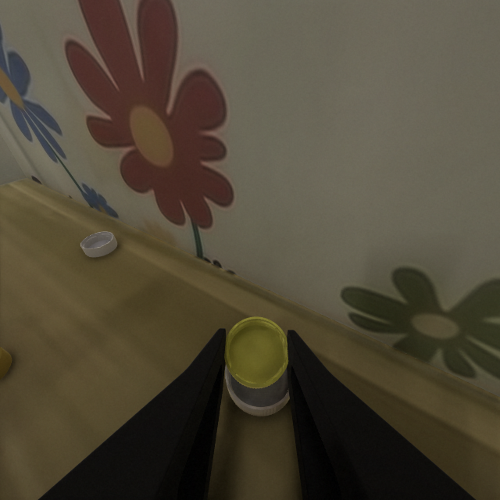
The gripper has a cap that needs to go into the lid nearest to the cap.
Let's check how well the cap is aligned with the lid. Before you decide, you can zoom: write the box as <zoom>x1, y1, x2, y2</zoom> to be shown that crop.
<zoom>160, 270, 340, 450</zoom>
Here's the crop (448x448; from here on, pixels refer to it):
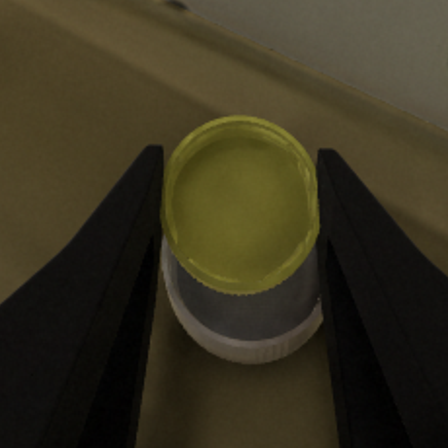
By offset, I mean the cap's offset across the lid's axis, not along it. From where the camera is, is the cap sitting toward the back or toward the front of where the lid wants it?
front
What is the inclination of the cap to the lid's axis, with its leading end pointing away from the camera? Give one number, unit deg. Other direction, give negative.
16
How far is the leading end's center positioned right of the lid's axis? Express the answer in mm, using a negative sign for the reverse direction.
-1.9
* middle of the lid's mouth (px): (249, 245)
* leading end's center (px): (239, 208)
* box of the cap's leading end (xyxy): [164, 132, 314, 296]
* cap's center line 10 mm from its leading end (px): (240, 196)
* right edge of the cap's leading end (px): (315, 208)
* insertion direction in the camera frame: [0.03, 0.78, 0.63]
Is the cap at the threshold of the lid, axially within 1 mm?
no
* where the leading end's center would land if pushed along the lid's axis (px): (240, 261)
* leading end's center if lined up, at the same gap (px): (248, 191)
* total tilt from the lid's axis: 16°
